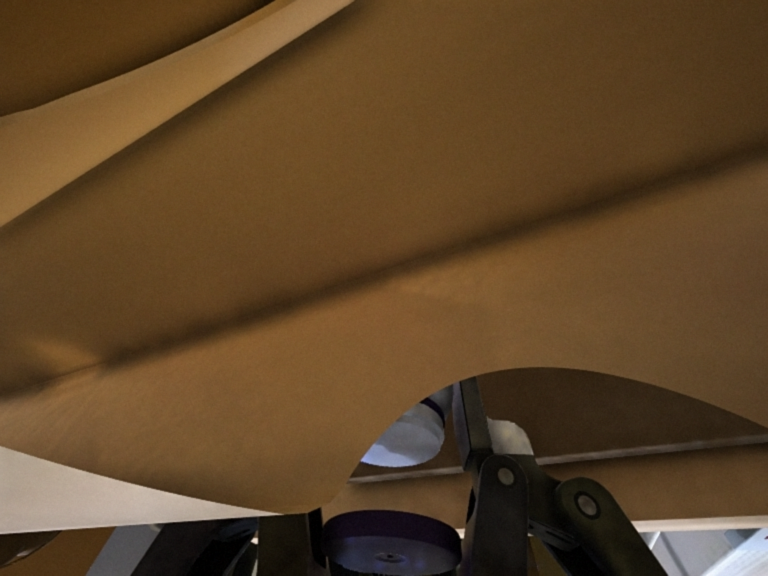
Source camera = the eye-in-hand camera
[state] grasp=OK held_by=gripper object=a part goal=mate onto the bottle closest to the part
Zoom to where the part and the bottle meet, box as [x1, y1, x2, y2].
[310, 350, 520, 560]
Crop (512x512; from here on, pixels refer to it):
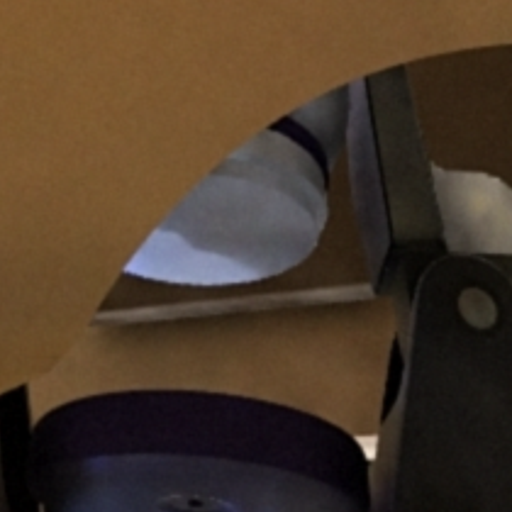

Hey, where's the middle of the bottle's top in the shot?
(194,235)

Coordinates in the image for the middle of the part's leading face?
(194,452)

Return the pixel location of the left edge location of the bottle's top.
(70,228)

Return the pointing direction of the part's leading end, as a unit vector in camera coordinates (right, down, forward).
[0.06, -0.56, 0.82]

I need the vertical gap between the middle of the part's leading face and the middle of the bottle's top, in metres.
0.023 m

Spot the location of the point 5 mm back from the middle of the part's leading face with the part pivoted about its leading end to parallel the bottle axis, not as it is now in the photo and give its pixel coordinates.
(192,510)

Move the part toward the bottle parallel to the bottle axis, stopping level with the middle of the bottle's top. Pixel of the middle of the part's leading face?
(200,246)

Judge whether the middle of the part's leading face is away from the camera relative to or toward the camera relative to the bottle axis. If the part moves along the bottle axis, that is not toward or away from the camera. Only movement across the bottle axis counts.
Away

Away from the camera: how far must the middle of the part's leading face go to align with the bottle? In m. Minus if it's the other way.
-0.003

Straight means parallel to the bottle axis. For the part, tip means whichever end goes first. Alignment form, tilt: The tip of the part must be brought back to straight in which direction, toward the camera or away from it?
The tip must be brought back 3° toward the camera.
